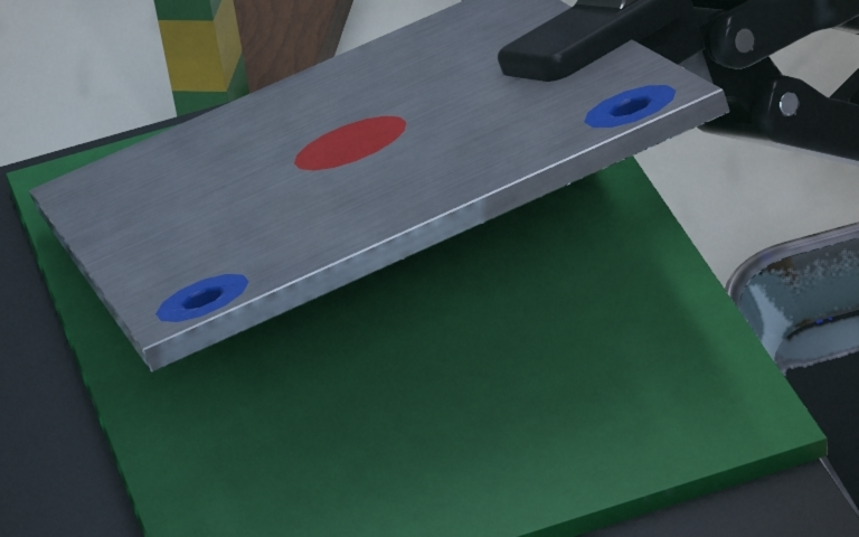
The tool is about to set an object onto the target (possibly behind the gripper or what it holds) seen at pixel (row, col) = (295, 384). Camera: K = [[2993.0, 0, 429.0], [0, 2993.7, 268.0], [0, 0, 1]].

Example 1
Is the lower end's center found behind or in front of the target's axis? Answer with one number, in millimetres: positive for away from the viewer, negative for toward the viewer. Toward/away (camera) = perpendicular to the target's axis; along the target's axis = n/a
3
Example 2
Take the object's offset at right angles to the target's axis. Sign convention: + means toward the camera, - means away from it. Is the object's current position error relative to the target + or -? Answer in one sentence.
The error is -.
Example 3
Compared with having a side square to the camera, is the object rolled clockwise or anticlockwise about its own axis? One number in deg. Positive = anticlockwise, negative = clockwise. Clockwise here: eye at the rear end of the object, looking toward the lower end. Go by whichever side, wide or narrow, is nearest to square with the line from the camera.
10
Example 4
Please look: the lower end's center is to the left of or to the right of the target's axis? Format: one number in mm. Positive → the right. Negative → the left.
-1
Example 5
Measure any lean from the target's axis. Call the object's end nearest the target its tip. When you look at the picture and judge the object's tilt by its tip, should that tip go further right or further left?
The tip should go further left.
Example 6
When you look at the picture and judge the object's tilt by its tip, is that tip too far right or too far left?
The tip is too far right.
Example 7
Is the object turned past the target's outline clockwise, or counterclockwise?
counterclockwise
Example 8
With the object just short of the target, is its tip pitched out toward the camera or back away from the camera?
Out toward the camera
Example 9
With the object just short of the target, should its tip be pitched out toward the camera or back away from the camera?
Back away from the camera
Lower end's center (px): (358, 164)
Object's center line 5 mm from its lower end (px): (350, 142)
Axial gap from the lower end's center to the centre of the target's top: 33 mm
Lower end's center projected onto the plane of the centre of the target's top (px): (377, 288)
